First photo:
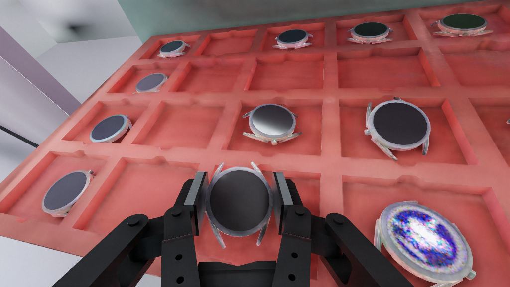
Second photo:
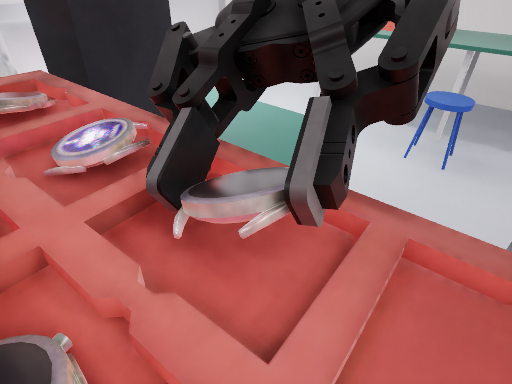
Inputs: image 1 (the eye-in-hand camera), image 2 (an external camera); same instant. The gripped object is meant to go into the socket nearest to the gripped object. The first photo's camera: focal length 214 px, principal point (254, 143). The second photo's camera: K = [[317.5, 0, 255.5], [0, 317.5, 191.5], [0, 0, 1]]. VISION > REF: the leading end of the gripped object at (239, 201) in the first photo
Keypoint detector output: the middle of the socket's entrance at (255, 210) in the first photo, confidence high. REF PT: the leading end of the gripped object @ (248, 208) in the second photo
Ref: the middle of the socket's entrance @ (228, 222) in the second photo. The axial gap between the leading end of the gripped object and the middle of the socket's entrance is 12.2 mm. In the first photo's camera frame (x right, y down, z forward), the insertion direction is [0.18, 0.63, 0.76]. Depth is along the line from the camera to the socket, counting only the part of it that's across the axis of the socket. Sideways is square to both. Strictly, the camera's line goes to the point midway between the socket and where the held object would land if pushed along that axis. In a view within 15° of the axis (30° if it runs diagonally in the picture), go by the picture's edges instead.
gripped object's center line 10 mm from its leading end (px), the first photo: (240, 199)
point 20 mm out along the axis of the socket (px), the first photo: (250, 198)
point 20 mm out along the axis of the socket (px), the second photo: (227, 181)
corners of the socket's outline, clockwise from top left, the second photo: (71, 227), (215, 151), (374, 217), (257, 380)
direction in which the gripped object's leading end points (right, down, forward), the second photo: [0.17, 0.95, 0.24]
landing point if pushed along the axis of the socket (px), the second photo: (248, 232)
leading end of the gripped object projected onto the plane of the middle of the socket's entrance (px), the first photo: (242, 208)

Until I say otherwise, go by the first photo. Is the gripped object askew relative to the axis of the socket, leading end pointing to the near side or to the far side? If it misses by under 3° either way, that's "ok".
far side

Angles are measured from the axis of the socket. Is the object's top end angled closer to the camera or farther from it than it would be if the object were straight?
It's angled closer to the camera.

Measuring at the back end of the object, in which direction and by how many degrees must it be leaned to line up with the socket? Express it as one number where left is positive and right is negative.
+10.4°

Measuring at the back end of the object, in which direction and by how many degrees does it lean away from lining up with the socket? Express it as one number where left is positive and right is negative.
-10.4°

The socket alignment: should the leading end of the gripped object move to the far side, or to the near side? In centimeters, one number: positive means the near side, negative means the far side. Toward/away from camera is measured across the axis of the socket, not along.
0.62

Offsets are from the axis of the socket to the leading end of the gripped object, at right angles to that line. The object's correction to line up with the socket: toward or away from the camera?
Toward
